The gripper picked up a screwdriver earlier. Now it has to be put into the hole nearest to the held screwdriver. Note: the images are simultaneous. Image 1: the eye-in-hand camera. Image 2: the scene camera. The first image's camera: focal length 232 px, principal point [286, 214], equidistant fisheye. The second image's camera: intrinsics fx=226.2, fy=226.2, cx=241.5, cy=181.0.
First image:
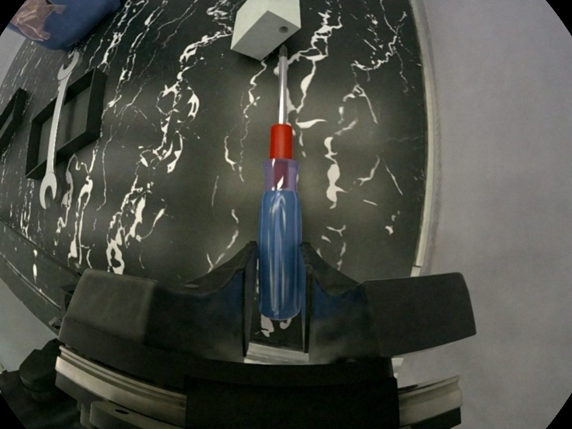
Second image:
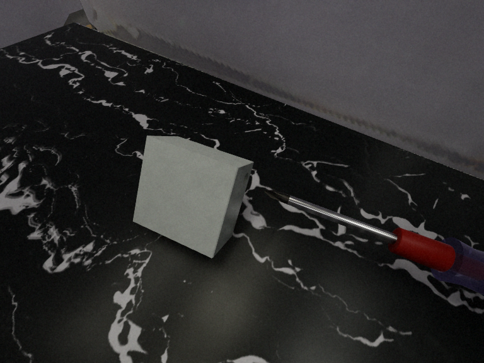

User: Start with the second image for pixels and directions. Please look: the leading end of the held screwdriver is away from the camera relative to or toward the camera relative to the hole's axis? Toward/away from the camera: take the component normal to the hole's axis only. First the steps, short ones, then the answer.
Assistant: The second image: leading end at [265, 190], hole at [245, 178]
The first image: leading end at [283, 44], hole at [283, 29]
Let g be the gap along the axis, d the offset away from the second image's camera, and s the offset downward in the second image
s ≈ 3.2 mm
In the second image it looks 14.4 mm out along the axis: 0.97 g + 0.23 d = 14.4
In the first image it looks -0.1 mm across the axis (right is positive): 0.59 d - 0.8 s = -0.1
Solving: g = 13.9 mm, d = 4.2 mm
Final answer: Away
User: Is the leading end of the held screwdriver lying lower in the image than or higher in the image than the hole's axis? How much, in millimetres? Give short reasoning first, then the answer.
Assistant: Leading end at [265, 190], hole at [245, 178]
Gap along the axis ≈ 13.9 mm
Pushed straight in, it lands at [245, 183]
Its miss has a component of 5.0 px down in the image
Scale that way ≈ 1.54 px/mm
Offset = 5.0 / 1.54 = 3.2 mm
Final answer: Lower, 3.2 mm
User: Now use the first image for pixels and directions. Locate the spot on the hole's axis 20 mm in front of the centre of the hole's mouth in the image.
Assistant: [283, 45]
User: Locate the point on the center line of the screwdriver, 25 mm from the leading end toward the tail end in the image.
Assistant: [282, 67]
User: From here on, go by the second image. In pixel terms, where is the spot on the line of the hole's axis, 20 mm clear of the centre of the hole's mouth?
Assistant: [275, 189]
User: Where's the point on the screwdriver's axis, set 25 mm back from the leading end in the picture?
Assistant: [302, 205]
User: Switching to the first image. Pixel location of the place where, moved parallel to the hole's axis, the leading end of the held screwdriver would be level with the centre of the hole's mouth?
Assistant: [283, 34]
